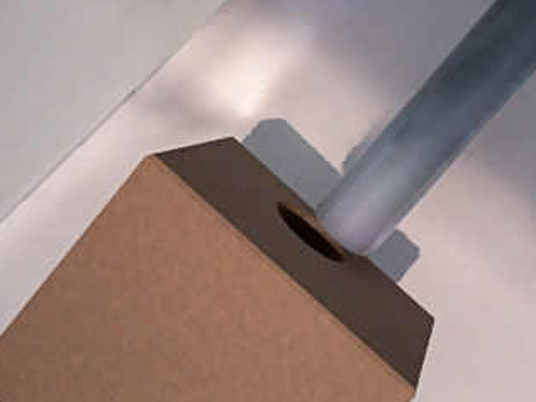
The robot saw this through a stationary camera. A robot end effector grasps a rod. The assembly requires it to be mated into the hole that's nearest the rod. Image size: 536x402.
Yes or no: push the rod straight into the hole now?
No. Move the rod 3.2 mm left and 4.6 mm toward the camera. Then push it straight in.
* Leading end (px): (340, 234)
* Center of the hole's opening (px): (311, 231)
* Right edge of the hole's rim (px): (345, 261)
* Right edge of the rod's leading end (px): (368, 258)
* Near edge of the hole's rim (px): (302, 240)
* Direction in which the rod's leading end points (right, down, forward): [-0.65, 0.72, 0.24]
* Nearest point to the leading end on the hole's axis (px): (317, 225)
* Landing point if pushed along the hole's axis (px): (335, 240)
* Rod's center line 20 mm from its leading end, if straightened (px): (436, 127)
